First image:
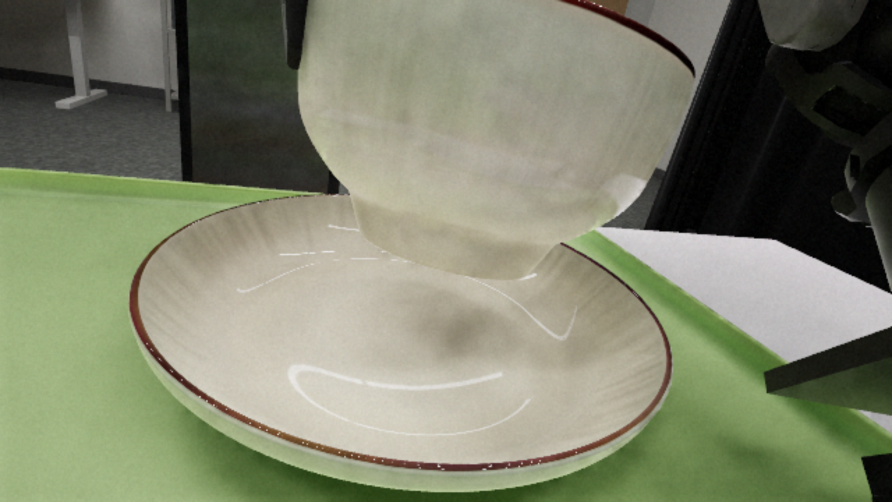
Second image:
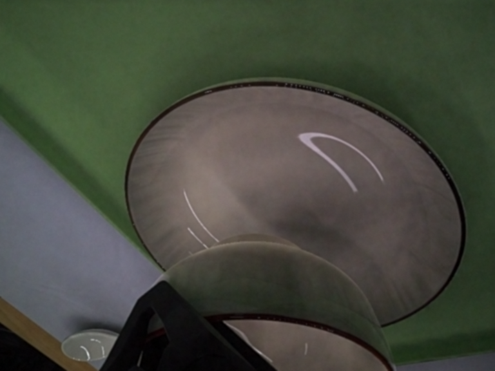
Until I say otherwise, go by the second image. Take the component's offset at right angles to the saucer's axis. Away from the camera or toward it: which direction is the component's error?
Away from the camera.
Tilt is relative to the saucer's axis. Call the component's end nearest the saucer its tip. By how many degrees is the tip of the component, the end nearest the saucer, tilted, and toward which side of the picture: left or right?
10° to the left
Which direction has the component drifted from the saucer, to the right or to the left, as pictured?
It has drifted to the left.
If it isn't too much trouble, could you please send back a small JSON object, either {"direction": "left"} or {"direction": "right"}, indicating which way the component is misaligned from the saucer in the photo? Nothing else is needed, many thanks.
{"direction": "left"}
